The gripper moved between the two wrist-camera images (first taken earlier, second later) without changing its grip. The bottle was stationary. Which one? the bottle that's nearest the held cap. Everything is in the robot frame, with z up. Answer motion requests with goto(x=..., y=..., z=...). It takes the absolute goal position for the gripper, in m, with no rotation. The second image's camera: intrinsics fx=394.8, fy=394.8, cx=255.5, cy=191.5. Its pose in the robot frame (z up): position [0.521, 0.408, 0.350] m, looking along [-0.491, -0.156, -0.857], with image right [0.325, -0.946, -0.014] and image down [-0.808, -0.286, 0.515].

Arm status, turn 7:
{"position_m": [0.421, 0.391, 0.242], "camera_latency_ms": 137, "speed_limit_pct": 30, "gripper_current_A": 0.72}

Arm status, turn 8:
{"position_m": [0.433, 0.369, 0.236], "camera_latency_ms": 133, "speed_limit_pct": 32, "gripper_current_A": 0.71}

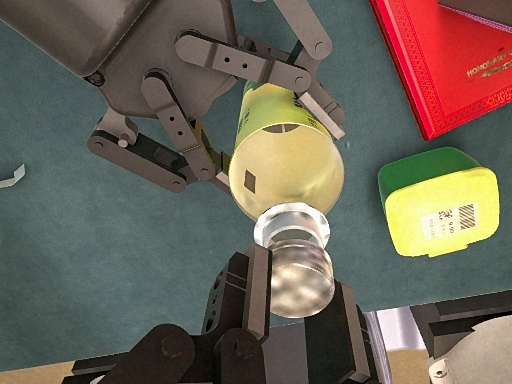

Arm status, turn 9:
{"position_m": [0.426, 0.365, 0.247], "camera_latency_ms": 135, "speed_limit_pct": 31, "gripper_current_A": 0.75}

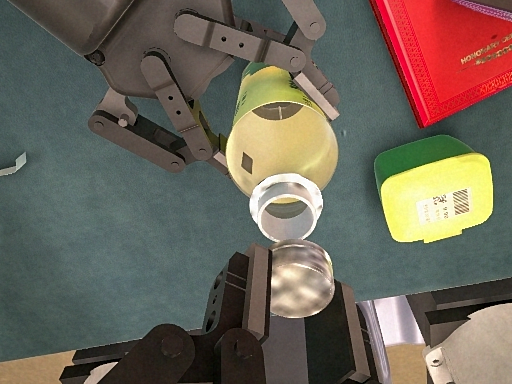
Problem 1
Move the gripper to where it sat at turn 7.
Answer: goto(x=0.421, y=0.391, z=0.242)

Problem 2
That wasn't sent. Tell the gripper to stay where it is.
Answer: goto(x=0.426, y=0.365, z=0.247)
